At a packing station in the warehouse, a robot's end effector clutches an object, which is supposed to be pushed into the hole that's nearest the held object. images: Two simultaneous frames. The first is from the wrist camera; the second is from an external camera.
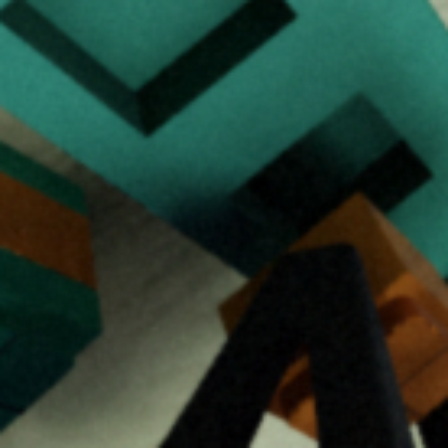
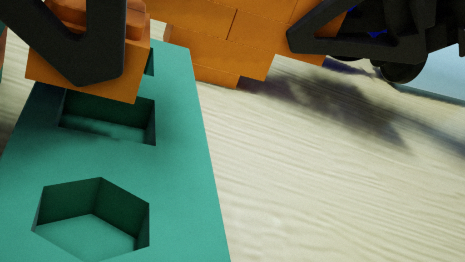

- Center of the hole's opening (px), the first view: (336, 186)
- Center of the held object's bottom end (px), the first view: (333, 284)
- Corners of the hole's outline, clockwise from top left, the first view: (223, 198), (360, 89), (434, 175), (315, 271)
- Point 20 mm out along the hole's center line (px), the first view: (376, 259)
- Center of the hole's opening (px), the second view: (109, 111)
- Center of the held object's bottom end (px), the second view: (87, 69)
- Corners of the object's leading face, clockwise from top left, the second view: (45, 37), (136, 62), (134, 104), (24, 78)
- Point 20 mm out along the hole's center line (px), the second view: (122, 61)
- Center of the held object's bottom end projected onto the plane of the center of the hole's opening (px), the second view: (78, 110)
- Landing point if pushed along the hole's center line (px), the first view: (305, 226)

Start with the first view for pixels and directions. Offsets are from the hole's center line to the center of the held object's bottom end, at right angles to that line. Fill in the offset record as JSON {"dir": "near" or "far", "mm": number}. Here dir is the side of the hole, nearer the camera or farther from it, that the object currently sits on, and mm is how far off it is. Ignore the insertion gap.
{"dir": "far", "mm": 6.0}

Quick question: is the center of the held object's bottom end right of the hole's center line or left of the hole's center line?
Left

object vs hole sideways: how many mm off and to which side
9.1 mm, left

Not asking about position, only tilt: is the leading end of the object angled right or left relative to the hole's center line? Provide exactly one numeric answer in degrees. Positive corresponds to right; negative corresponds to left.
-1

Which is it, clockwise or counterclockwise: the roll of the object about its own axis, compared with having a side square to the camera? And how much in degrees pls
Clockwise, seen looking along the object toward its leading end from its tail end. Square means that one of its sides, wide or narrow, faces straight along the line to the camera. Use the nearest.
Counterclockwise, 16°
